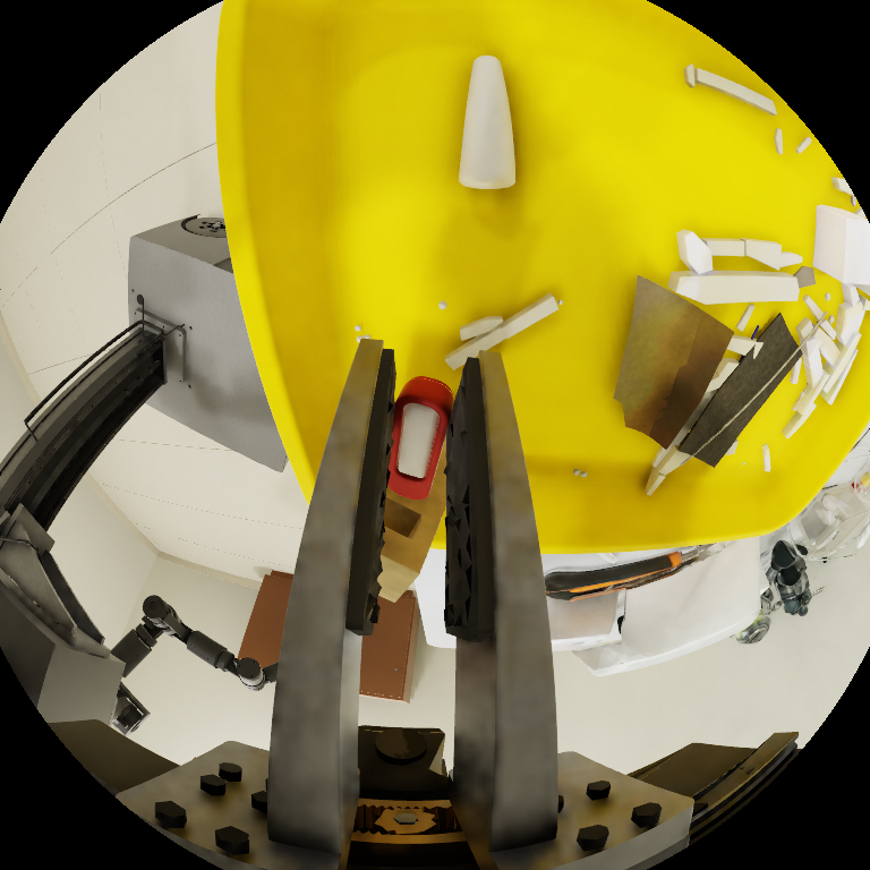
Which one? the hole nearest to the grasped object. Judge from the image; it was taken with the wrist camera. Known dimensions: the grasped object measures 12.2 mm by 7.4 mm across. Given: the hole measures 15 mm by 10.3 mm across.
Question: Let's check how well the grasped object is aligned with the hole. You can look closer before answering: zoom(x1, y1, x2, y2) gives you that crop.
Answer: zoom(310, 390, 550, 630)
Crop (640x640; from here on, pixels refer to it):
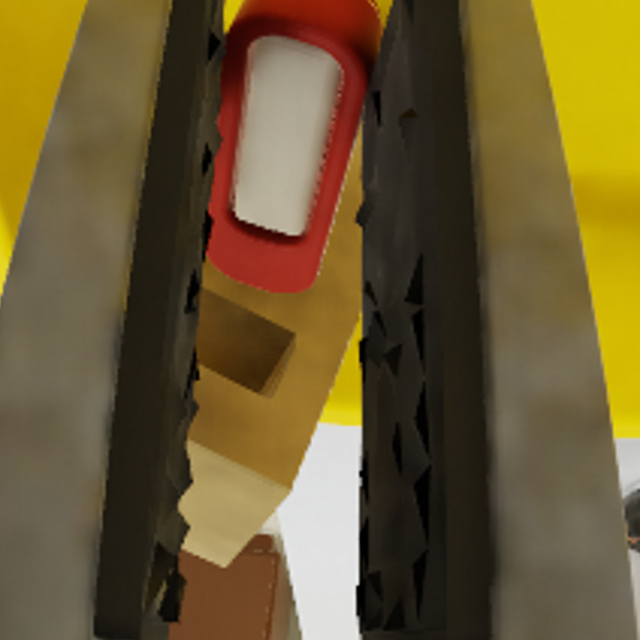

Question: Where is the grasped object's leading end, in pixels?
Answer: x=264, y=262

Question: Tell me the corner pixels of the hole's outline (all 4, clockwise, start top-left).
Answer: x=191, y=280, x=300, y=336, x=271, y=400, x=155, y=341

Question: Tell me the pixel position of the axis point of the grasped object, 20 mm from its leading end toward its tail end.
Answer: x=285, y=146

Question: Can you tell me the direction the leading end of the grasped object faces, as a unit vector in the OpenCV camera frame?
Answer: [-0.16, 0.65, 0.74]

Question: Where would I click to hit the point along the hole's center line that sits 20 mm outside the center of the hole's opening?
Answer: x=279, y=241

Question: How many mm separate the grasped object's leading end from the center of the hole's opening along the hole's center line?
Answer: 13.6 mm

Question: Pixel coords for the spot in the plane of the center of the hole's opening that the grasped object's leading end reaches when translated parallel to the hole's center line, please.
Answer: x=232, y=326

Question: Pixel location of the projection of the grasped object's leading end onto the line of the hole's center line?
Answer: x=261, y=276

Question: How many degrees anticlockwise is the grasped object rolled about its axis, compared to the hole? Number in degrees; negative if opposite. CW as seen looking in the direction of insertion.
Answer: 6.1

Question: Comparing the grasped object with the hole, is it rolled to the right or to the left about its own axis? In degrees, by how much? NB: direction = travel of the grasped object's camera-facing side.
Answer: 6.1° right

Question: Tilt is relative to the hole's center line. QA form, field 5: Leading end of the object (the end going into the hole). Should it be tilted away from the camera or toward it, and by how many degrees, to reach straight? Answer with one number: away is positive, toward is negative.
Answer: -8.5°

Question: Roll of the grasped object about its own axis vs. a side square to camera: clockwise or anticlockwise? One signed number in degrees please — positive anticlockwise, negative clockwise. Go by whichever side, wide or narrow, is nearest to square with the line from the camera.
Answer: -7.6

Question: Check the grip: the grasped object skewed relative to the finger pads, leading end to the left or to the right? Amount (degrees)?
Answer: 1.8° left

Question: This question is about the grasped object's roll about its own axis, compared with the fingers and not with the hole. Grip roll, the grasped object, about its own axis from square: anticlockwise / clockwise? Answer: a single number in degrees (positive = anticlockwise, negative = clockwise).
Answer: -13.6

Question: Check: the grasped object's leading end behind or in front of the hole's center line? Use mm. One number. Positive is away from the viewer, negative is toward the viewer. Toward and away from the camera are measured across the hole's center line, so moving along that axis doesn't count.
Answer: 1.9
